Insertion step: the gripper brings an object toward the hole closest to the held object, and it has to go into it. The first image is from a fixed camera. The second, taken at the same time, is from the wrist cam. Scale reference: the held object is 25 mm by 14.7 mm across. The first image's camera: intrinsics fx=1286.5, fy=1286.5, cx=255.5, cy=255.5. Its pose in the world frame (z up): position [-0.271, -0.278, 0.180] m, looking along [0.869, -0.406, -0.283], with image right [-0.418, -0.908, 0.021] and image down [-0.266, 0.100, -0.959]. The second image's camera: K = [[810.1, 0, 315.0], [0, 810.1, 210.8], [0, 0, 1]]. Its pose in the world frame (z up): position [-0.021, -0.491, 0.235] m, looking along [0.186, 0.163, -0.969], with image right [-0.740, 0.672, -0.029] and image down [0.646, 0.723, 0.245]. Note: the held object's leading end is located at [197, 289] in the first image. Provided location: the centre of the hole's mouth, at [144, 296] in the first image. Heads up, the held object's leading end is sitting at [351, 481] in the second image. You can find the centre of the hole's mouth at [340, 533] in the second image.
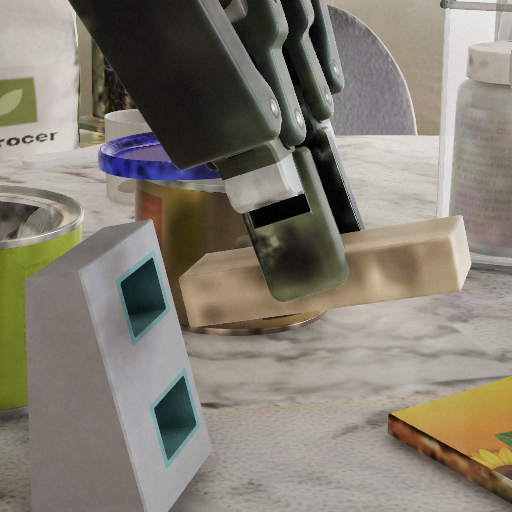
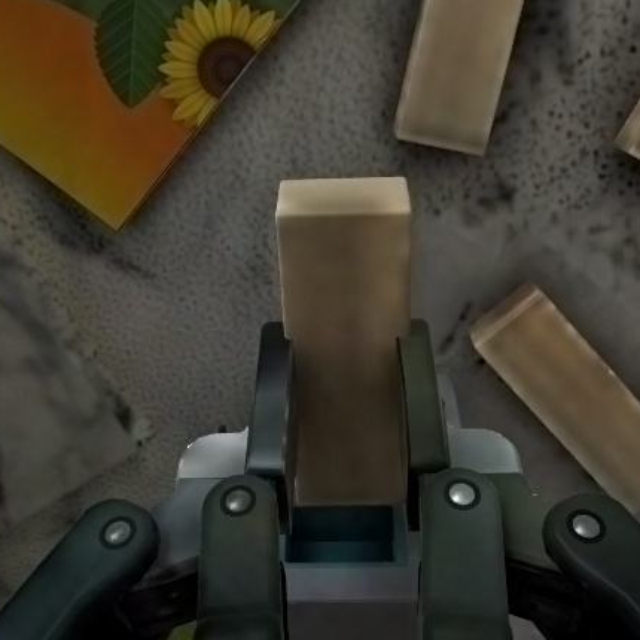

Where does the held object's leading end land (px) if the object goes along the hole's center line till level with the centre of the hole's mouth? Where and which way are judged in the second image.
[352, 533]
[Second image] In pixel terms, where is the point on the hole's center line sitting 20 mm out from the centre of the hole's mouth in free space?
[337, 474]
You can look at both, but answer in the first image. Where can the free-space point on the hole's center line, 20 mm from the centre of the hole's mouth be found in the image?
[207, 285]
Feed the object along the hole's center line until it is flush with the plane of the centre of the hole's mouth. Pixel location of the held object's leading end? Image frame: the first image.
[140, 299]
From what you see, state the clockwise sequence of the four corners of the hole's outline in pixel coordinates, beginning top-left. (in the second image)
[287, 507], [392, 505], [397, 561], [284, 563]
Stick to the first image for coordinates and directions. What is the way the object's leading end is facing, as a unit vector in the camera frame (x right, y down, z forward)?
[-0.94, 0.14, 0.31]
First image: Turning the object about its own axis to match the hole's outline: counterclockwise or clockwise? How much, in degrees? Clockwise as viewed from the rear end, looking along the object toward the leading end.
0°
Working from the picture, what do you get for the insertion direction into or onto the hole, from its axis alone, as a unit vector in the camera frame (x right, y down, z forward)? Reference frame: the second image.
[0.04, 0.87, 0.49]
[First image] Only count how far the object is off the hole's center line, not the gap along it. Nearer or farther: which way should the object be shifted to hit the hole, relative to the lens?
Farther
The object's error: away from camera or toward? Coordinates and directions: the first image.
Toward the camera.
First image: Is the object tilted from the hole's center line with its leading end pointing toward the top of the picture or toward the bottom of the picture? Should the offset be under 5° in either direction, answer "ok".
ok
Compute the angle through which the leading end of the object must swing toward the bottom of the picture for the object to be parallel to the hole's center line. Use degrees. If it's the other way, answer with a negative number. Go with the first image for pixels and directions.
1
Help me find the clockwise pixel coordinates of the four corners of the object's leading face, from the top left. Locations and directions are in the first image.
[177, 277], [205, 253], [216, 301], [189, 328]
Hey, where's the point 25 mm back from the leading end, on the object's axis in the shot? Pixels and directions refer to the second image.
[348, 399]
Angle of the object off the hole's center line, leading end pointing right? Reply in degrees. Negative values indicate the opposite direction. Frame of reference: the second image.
0
